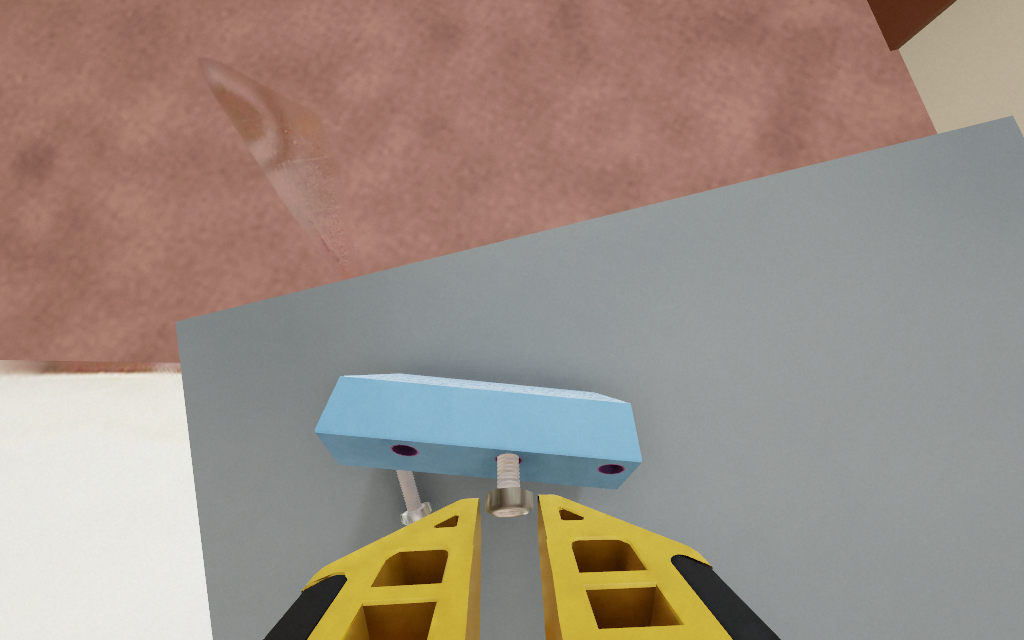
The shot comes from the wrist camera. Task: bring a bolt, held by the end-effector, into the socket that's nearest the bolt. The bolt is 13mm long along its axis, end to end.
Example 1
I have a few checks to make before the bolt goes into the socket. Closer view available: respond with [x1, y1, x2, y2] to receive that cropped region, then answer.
[450, 410, 560, 520]
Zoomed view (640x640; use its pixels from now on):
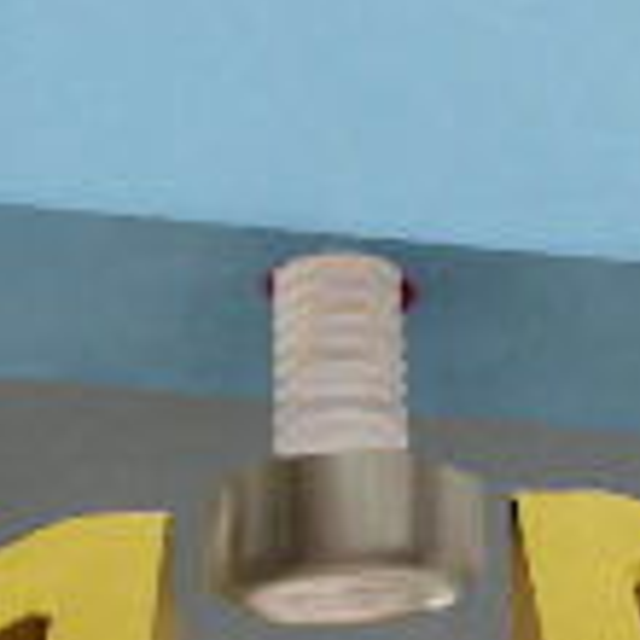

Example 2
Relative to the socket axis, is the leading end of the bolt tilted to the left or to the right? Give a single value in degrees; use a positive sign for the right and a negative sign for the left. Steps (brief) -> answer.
Leading end at (336, 279)
10 mm back along its center line: (343, 516)
If it were straight, that would be at (321, 515)
The difference has a component of 22.1 px to the right
At about 23.75 px/mm, that's 22.1 / 23.75 = 0.9 mm
Its back end leans asin(0.9 / 10) = 5° that way, so its leading end points to the left
=> -5

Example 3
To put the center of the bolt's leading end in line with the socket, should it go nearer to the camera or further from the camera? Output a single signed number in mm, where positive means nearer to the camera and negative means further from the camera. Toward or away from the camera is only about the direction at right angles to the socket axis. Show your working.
Leading end at (336, 279), socket at (340, 291)
Gap along the axis ≈ 0.4 mm
Pushed straight in, it lands at (337, 269)
Its miss has a component of 21.2 px nearer to the camera
Scale that way ≈ 8.66 px/mm
Offset = 21.2 / 8.66 = 2.4 mm
=> -2.4

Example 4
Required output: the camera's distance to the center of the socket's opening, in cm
10.2 cm

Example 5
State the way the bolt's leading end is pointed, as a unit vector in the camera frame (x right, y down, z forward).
[-0.03, -0.73, 0.68]

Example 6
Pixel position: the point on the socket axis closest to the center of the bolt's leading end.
(340, 300)
